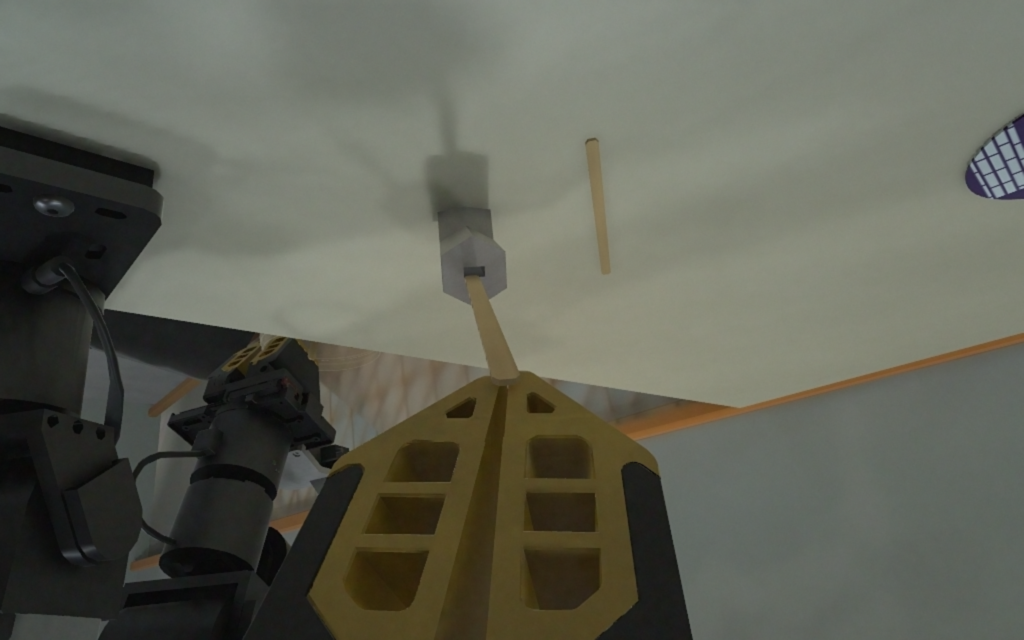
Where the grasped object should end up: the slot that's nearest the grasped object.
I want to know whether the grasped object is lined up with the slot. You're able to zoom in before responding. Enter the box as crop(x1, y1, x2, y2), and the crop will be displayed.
crop(430, 210, 530, 310)
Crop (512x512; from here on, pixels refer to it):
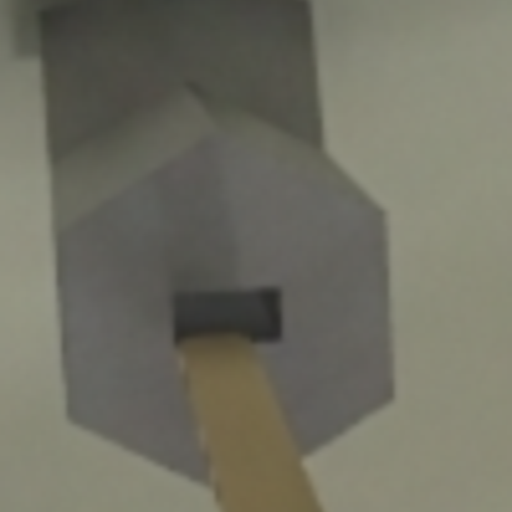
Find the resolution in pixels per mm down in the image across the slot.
12.9
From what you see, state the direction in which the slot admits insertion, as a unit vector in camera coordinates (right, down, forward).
[-0.11, -0.20, 0.97]
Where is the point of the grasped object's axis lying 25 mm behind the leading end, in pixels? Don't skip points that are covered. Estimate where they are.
(230,395)
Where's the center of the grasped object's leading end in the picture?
(212,343)
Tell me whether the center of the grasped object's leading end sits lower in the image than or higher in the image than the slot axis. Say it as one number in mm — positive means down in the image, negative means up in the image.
+2
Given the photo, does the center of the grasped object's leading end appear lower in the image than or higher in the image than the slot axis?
Lower
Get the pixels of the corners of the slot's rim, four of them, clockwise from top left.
(171,293), (279,287), (282,340), (174,347)
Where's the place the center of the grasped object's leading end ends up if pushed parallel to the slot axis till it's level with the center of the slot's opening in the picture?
(211,341)
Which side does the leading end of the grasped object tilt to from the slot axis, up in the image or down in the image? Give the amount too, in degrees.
0°
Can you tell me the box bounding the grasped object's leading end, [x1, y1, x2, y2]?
[181, 333, 244, 354]
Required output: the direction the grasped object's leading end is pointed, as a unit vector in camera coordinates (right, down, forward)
[-0.11, -0.21, 0.97]
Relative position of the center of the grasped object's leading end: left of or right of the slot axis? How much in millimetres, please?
1 mm left
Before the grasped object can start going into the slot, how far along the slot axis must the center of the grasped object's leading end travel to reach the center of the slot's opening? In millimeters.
Can't tell exactly from nearly end-on: probably 0 to 12 mm. A look from the side would help.
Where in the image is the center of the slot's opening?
(227,317)
